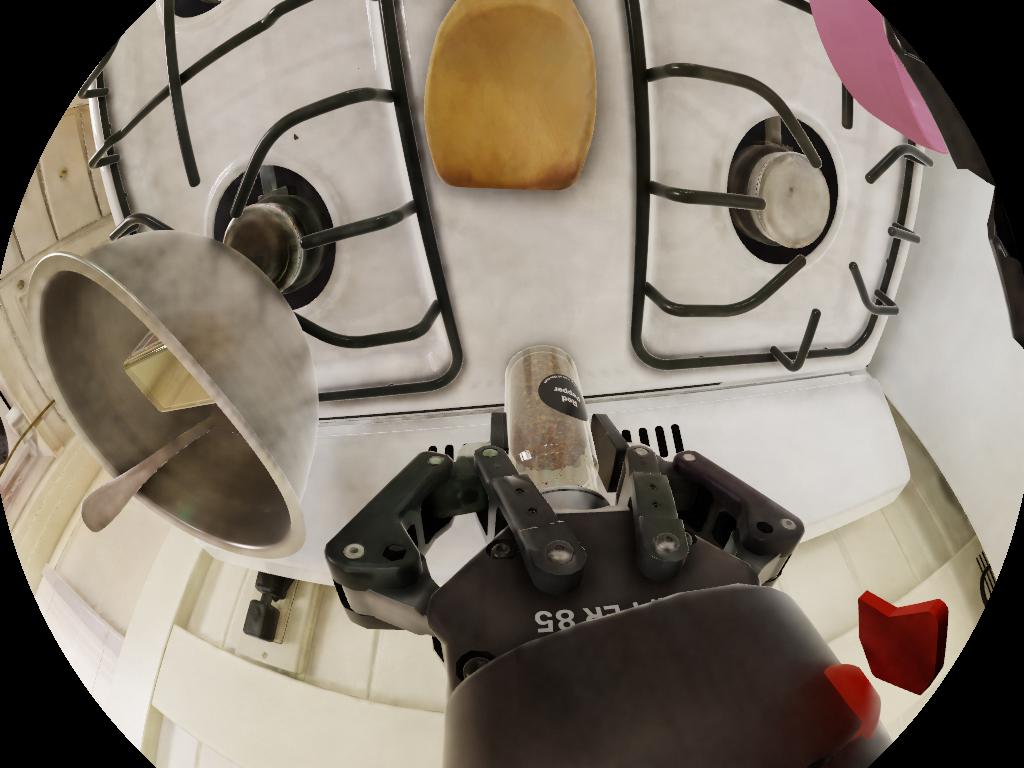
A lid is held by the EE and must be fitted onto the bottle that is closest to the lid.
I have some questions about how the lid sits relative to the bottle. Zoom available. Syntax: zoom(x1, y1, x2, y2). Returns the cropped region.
zoom(460, 450, 610, 600)
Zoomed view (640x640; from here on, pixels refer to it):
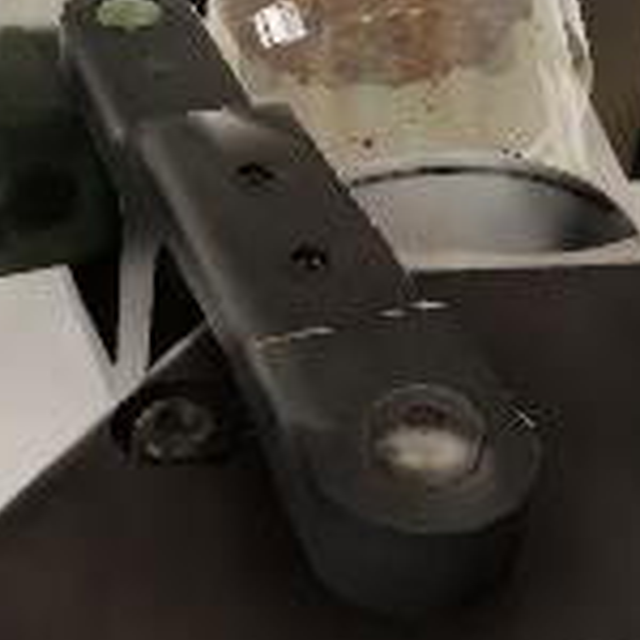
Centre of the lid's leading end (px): (414,314)
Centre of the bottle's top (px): (401,232)
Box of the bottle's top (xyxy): [205, 117, 595, 325]
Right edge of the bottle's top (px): (597,209)
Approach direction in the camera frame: [0.00, -0.62, 0.78]
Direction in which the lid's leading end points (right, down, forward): [-0.04, -0.48, 0.88]

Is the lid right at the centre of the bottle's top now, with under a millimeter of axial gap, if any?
No
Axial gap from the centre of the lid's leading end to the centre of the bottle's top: 9.5 mm
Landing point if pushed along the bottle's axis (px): (406,232)

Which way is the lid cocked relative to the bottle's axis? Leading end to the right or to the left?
Left

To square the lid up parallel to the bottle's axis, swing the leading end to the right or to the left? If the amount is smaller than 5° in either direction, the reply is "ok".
ok

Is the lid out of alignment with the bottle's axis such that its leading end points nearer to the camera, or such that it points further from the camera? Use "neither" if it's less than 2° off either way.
Further

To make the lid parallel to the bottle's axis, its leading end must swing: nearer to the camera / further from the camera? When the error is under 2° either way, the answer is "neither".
Nearer
